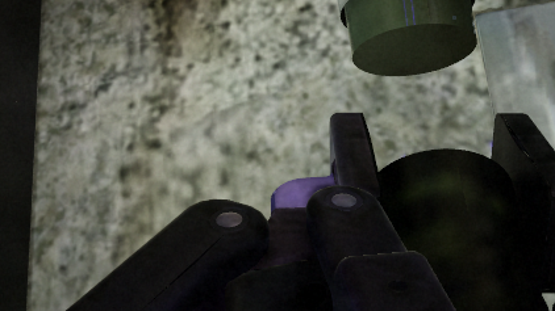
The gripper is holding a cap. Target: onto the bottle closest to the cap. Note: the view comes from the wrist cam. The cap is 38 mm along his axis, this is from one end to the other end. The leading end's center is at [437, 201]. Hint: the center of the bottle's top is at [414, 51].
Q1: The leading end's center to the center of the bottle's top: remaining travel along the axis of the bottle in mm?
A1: 33.2 mm
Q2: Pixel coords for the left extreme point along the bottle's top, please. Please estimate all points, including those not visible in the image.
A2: [352, 61]
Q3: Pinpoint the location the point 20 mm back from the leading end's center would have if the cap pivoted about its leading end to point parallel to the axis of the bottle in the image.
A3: [453, 303]
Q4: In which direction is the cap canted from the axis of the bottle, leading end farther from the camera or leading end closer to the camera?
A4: Farther
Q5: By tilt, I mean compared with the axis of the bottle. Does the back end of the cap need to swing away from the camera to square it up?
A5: Yes
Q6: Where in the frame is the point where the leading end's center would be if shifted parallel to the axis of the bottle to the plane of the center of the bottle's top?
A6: [413, 52]
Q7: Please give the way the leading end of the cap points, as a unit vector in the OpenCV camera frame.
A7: [0.00, -0.65, 0.76]
